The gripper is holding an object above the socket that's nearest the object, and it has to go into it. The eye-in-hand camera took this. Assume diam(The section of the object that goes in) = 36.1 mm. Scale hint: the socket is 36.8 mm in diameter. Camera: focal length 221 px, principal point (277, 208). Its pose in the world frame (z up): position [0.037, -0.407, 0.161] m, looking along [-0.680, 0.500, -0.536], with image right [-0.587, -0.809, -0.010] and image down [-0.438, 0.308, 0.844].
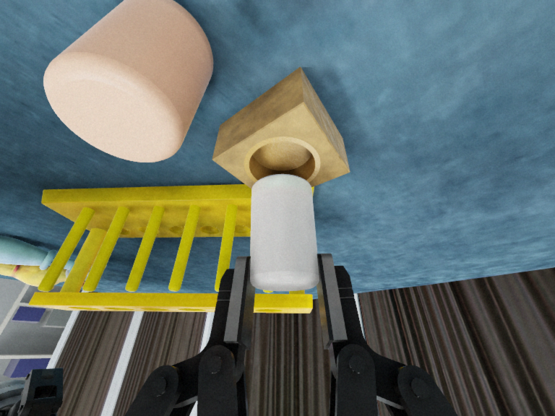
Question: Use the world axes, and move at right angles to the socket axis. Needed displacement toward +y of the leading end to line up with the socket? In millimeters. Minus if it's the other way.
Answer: -9
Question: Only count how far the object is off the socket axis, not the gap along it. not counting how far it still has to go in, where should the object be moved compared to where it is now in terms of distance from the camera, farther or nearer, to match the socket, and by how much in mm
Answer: nearer, 15 mm
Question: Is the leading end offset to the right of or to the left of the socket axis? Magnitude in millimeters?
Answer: 0 mm
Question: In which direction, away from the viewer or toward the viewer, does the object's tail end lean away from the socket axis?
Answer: Away
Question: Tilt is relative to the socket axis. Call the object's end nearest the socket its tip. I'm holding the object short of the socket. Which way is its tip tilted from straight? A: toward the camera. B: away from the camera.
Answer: A
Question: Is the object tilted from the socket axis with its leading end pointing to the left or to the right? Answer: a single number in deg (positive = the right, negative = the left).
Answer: -0.8
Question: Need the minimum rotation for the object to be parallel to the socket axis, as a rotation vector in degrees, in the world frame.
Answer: [2, 5, 0]
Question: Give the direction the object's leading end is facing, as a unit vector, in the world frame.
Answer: [0.08, -0.04, -1.00]
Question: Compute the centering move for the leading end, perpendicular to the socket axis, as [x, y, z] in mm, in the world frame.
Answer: [12.1, -8.9, 0.0]
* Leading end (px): (281, 191)
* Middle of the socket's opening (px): (282, 167)
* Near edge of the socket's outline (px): (282, 141)
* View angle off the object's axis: 58.3°
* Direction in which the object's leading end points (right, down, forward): [-0.01, -0.89, 0.46]
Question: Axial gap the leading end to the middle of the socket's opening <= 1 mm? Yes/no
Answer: No
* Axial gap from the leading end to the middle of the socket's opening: 5 mm
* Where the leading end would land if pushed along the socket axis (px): (281, 184)
